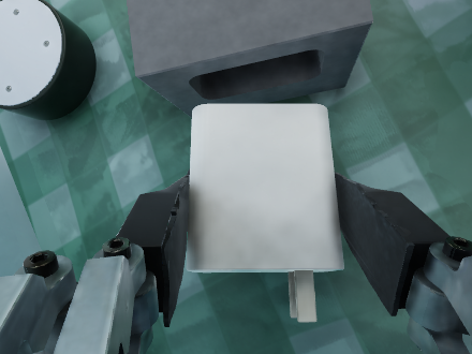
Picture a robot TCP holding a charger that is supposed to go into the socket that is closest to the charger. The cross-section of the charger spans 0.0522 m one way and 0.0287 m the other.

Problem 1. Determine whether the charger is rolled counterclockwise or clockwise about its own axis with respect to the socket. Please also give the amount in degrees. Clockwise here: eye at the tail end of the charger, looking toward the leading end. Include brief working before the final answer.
Across its leading end, its midline runs from (194, 121) to (321, 121)
Matched to the socket, that would run from (197, 127) to (323, 114)
So it's rolled about 13° clockwise
Answer: 13° clockwise
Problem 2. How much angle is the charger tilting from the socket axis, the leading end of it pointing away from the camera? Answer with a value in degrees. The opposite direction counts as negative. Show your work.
If it were straight, the charger would be seen about 76° from end-on
It's seen about 62° from end-on
Its tail end leans 76 - 62 = 14° toward the camera, so its leading end points away from the camera
Answer: +14
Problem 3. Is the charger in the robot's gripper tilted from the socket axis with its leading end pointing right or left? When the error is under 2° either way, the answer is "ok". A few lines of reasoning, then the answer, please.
Leading end at (258, 121)
50 mm back along its center line: (262, 244)
If it were straight, that would be at (276, 243)
The difference has a component of 13.6 px left
At about 2.64 px/mm, that's 13.6 / 2.64 = 5.2 mm
Its tail end leans asin(5.2 / 50) = 6° that way, so its leading end points right
Answer: Right
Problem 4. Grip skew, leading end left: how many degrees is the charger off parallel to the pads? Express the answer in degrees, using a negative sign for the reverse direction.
0
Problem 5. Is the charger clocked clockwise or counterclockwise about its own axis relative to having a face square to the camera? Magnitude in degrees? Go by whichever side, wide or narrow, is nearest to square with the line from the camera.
5° clockwise
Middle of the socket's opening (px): (257, 77)
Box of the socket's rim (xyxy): [183, 46, 326, 101]
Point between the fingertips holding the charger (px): (258, 176)
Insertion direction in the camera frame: [-0.14, -0.99, 0.08]
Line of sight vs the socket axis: 68°
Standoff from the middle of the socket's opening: 18.1 mm
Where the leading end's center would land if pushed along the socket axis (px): (251, 79)
